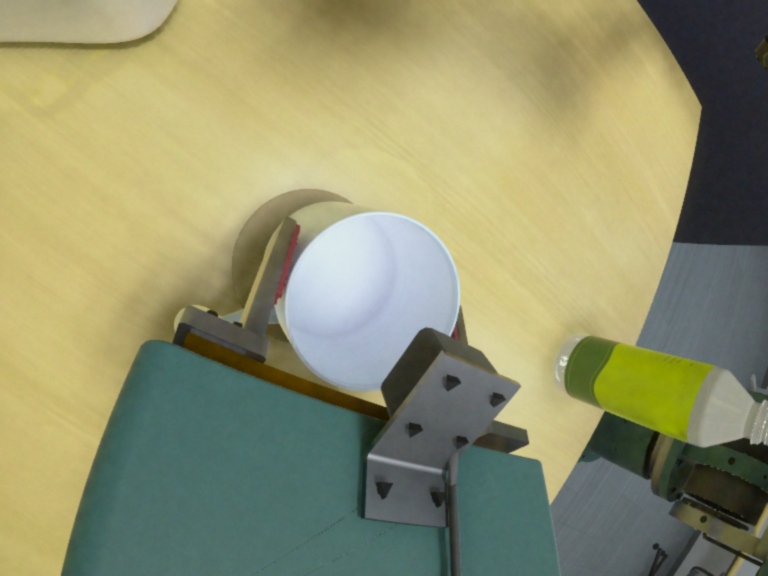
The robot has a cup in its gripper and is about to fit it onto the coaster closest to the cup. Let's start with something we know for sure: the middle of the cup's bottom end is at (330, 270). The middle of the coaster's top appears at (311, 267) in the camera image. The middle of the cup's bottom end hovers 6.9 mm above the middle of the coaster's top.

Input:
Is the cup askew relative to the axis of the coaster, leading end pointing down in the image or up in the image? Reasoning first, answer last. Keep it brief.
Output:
Leading end at (330, 270)
50 mm back along its center line: (351, 286)
If it were straight, that would be at (355, 276)
The difference has a component of 10.0 px down in the image
At about 1.97 px/mm, that's 10.0 / 1.97 = 5.1 mm
Its tail end leans asin(5.1 / 50) = 6° that way, so its leading end points up in the image
So: up

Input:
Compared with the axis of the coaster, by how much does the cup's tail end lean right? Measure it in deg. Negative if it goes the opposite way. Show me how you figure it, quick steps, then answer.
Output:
Leading end at (330, 270)
50 mm back along its center line: (351, 286)
If it were straight, that would be at (355, 276)
The difference has a component of 4.1 px left
At about 1.88 px/mm, that's 4.1 / 1.88 = 2.2 mm
Its tail end leans asin(2.2 / 50) = 3° that way, so its leading end points right
So: -3

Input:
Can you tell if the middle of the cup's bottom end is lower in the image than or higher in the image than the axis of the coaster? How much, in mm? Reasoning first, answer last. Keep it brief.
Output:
Leading end at (330, 270), coaster at (311, 267)
Gap along the axis ≈ 6.9 mm
Pushed straight on, it lands at (328, 270)
Its miss has a component of 2.7 px down in the image
Scale that way ≈ 1.56 px/mm
Offset = 2.7 / 1.56 = 1.7 mm
So: lower, 1.7 mm
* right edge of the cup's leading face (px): (395, 269)
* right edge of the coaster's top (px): (385, 266)
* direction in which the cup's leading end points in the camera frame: [-0.34, -0.20, 0.92]
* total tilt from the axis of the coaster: 6°
